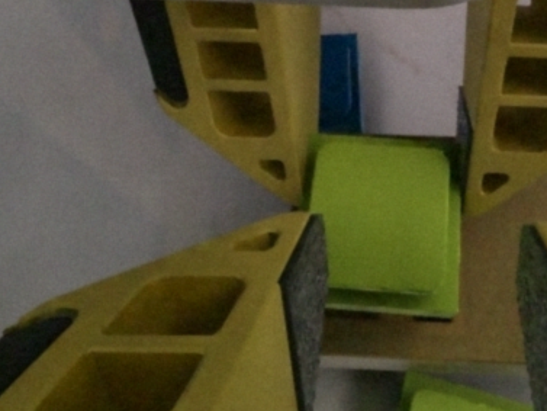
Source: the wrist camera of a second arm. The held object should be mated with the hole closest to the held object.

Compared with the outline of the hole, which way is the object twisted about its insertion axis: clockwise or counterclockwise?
It's twisted clockwise.
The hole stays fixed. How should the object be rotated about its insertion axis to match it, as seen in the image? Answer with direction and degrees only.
counterclockwise 2 degrees
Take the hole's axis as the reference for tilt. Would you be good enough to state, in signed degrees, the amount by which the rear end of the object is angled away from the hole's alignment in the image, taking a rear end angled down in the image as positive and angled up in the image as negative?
+5°
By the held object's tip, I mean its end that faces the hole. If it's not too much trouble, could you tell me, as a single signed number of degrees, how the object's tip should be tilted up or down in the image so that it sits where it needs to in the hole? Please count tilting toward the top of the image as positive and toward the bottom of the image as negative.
-5°
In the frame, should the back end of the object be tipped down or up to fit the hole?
up
